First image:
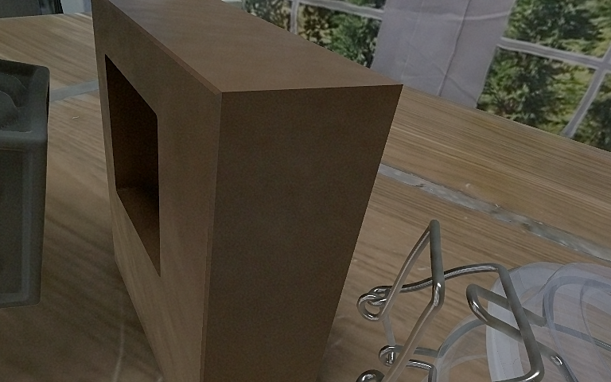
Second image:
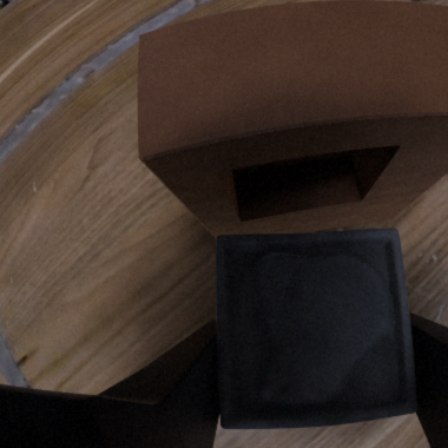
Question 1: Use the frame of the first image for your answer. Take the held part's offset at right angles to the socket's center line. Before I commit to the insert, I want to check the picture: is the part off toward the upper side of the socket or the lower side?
It's off toward the lower side in the picture.

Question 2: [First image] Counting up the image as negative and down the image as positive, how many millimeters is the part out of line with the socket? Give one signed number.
+1.7 mm

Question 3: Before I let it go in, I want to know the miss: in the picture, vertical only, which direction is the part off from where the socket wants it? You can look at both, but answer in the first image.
Down

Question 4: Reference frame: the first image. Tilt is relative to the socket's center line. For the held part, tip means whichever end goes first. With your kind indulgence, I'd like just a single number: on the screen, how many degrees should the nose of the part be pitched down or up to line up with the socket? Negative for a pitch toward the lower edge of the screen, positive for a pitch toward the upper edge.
+12°

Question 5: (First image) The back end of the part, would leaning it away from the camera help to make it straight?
No

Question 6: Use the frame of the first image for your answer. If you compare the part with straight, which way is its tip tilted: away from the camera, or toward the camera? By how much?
Toward the camera, 2 degrees

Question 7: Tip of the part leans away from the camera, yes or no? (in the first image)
No

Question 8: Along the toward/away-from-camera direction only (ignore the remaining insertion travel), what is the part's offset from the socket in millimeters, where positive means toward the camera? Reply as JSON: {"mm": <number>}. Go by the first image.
{"mm": -7.5}

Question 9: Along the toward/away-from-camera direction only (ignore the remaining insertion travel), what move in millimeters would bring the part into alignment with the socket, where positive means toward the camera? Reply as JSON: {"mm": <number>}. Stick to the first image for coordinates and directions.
{"mm": 7.5}

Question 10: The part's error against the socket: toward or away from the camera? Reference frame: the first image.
Away
